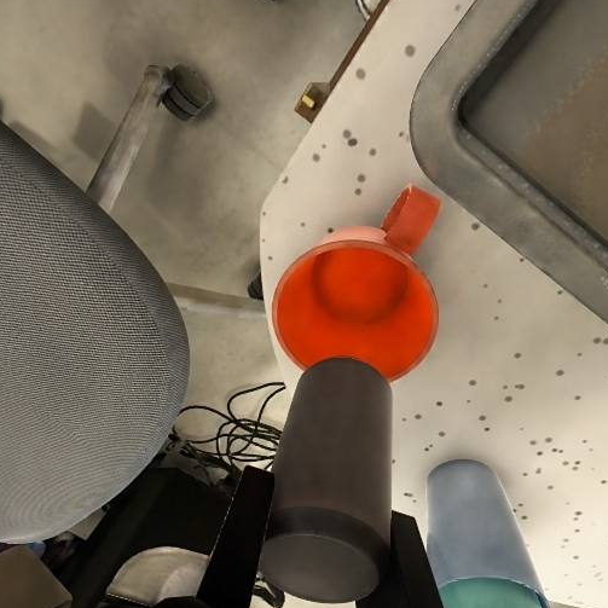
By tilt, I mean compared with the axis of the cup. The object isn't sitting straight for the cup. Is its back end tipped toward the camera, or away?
Away
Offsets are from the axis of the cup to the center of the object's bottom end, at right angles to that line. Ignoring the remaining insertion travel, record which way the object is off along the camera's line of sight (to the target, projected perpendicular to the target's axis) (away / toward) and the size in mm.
Away, 5.7 mm
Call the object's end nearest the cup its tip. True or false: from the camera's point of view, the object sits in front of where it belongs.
False
